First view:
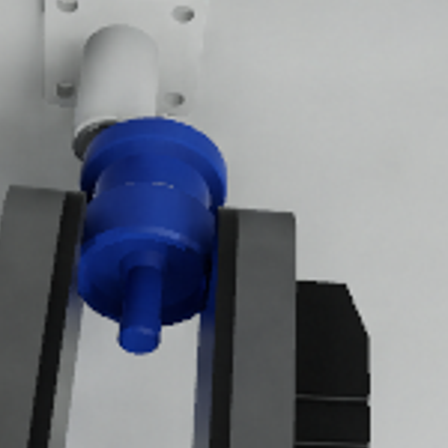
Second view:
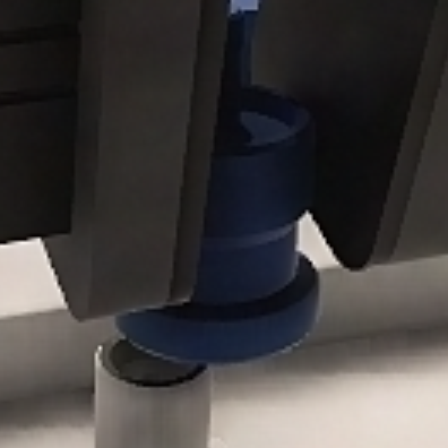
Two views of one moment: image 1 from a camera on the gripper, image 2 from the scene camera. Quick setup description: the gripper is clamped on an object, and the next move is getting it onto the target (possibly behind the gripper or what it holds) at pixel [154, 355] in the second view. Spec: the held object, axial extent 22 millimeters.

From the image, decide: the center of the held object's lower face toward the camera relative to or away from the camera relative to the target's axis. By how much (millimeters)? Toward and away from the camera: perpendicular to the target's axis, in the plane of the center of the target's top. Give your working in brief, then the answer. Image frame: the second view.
The second view: leading end at x=216, y=316, target at x=154, y=355
The first view: leading end at x=154, y=170, target at x=111, y=147
Let g be the gap along the axis, d the offset away from the second view's camera, and s the offset to the right in the second view
s ≈ 4.2 mm
In the second view it looks 2.9 mm out along the axis: 0.83 g + 0.55 d - 0.01 s = 2.9
In the first view it looks 1.8 mm out along the axis: 0.71 g - 0.67 d + 0.23 s = 1.8
Solving: g = 2.6 mm, d = 1.5 mm
Final answer: Away, 1.5 mm
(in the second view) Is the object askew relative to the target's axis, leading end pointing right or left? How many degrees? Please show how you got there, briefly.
Leading end at x=216, y=316
10 mm back along its center line: x=216, y=186
If it were straight, that would be at x=223, y=190
The difference has a component of 7.5 px left
At about 14.83 px/mm, that's 7.5 / 14.83 = 0.5 mm
Its tail end leans asin(0.5 / 10) = 3° that way, so its leading end points right
Final answer: Right, 3 deg
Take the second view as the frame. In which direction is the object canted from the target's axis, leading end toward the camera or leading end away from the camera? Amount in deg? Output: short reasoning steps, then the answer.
If it were straight, the object would be seen about 58° from end-on
It's seen about 62° from end-on
Its tail end leans 62 - 58 = 4° away from the camera, so its leading end points toward the camera
Final answer: Toward, 4 deg
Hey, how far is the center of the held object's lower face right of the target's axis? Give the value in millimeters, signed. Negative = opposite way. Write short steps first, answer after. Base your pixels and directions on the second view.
Leading end at x=216, y=316, target at x=154, y=355
Gap along the axis ≈ 2.6 mm
Pushed straight on, it lands at x=214, y=347
Its miss has a component of 59.8 px right
Scale that way ≈ 14.2 px/mm
Offset = 59.8 / 14.2 = 4.2 mm
Final answer: 4.2
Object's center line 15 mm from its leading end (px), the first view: x=144, y=280
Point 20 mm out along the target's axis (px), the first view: x=96, y=305
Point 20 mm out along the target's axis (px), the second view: x=163, y=95
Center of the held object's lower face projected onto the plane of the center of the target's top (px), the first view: x=155, y=152
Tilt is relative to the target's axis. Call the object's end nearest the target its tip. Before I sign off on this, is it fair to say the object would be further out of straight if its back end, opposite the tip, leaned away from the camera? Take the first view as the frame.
No
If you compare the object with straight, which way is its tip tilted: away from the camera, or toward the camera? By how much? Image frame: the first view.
Away from the camera, 5 degrees
